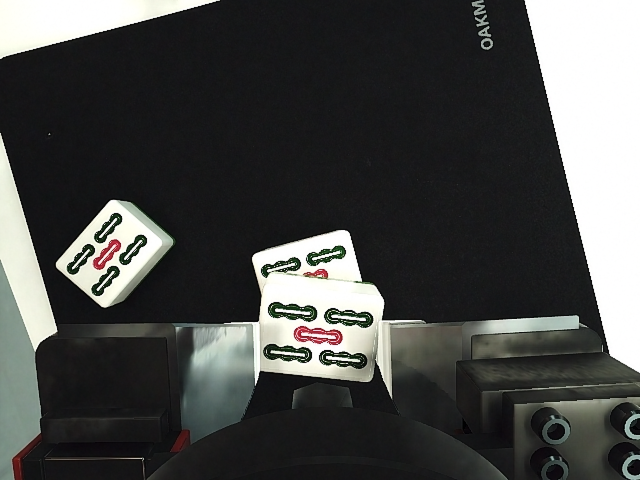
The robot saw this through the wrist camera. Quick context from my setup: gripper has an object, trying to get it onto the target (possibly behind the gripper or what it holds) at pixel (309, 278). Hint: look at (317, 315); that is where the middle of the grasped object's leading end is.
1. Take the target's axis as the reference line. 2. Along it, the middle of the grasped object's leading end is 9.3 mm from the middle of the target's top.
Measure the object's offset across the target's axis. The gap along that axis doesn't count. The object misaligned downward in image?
Yes

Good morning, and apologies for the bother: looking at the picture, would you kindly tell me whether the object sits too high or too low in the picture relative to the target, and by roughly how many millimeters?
Too low, by 14 mm

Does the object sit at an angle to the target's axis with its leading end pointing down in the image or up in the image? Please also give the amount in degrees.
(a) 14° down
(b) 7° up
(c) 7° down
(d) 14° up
b

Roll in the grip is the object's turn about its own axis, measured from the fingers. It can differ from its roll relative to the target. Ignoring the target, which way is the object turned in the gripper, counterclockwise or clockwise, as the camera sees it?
It's turned clockwise in the gripper.

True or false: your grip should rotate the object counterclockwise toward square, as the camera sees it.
True

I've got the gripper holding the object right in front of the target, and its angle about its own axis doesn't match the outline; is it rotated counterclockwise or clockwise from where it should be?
It's rotated 20° clockwise from where it should be.

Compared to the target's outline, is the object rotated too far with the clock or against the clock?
with

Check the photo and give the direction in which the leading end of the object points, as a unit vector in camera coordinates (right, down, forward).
[-0.02, -0.15, 0.99]

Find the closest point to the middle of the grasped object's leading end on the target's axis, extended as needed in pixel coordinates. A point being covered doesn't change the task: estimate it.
(309, 281)

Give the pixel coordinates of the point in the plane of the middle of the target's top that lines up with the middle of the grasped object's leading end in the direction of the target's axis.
(317, 310)
